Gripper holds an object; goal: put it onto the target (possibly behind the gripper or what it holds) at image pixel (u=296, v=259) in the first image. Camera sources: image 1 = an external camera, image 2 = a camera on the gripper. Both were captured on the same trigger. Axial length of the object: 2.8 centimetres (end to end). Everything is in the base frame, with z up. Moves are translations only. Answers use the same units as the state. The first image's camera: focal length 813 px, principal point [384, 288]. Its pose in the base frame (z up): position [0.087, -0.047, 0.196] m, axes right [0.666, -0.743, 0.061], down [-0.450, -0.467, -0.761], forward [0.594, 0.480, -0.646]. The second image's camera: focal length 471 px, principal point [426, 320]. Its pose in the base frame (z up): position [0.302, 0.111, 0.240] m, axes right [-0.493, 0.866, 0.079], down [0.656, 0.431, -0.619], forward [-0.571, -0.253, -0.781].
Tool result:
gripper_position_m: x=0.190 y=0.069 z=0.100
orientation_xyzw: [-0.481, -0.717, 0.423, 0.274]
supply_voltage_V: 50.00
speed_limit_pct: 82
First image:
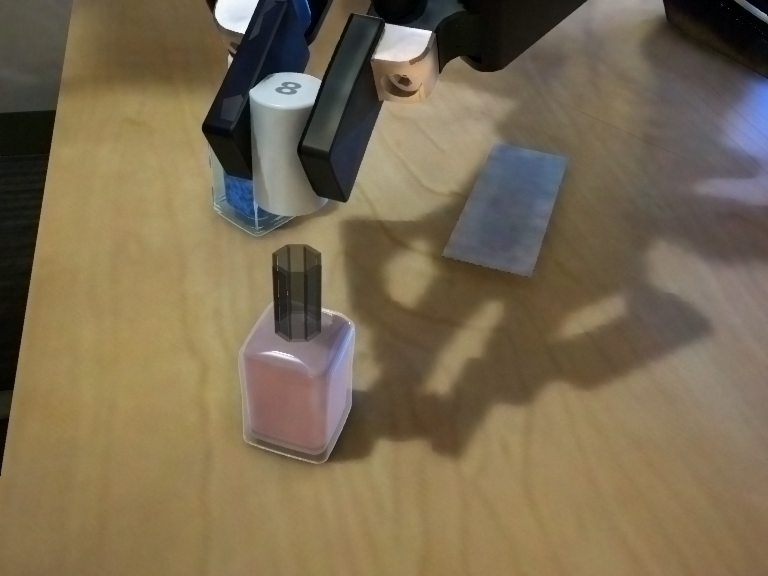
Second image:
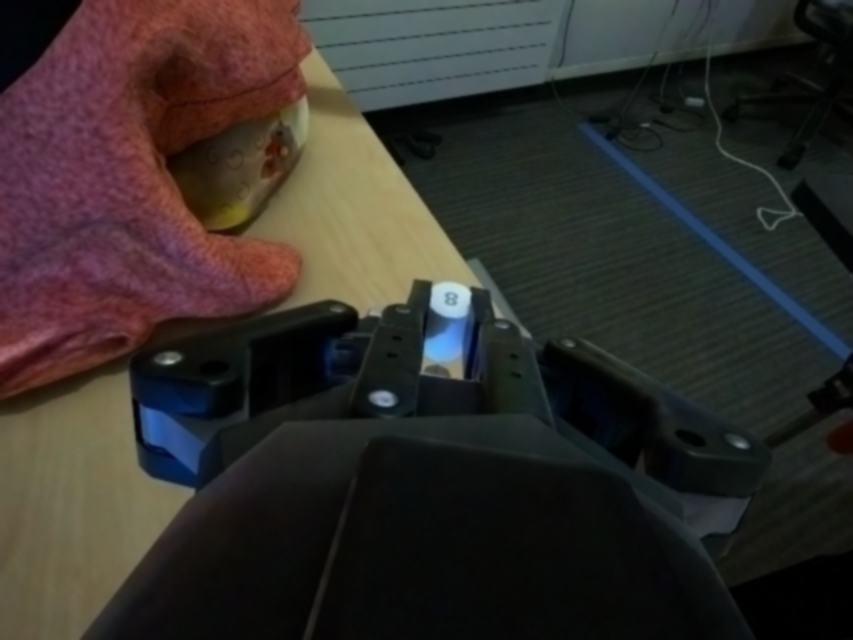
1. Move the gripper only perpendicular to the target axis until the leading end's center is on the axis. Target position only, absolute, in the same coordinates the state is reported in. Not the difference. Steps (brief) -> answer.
Now at x=0.190 y=0.069 z=0.100
Move by x=0.003 y=0.001 z=0.000
x: 0.190 + 0.003 = 0.193
y: 0.069 + 0.001 = 0.070
z: 0.100 + 0.000 = 0.100
So: x=0.193 y=0.070 z=0.100
